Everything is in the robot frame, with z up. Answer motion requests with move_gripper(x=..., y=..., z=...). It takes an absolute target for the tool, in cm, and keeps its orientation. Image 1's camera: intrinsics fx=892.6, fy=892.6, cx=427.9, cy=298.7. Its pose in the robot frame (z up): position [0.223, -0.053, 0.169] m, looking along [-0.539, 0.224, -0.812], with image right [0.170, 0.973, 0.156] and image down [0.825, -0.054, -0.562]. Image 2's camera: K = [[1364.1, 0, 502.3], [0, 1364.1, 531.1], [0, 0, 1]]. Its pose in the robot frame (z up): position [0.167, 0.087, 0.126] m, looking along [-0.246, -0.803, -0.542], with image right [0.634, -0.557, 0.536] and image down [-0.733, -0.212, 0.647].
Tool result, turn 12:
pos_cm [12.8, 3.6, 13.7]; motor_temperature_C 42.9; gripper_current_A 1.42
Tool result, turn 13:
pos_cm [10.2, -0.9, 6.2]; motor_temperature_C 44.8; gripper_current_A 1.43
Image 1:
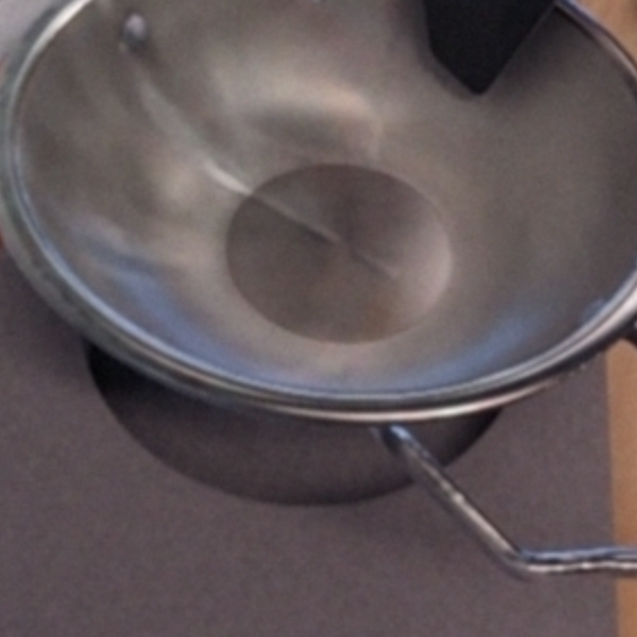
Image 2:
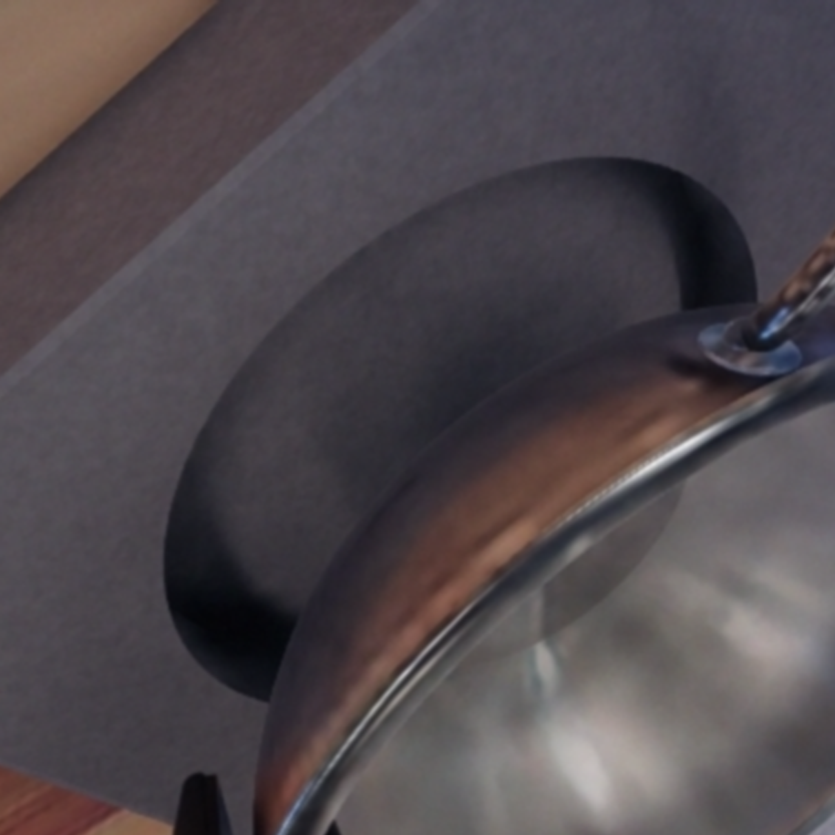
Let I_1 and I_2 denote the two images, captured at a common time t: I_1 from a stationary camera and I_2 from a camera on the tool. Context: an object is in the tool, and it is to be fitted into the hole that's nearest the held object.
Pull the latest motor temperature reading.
44.8 C
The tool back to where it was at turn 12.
move_gripper(x=12.8, y=3.6, z=13.7)
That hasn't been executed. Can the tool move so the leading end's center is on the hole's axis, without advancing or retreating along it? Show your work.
Now at [10.2, -0.9, 6.2]
Move by [-0.1, -0.4, 0.0]
x: 10.2 - 0.1 = 10.1
y: -0.9 - 0.4 = -1.3
z: 6.2 + 0.0 = 6.2
Answer: move_gripper(x=10.1, y=-1.3, z=6.2)
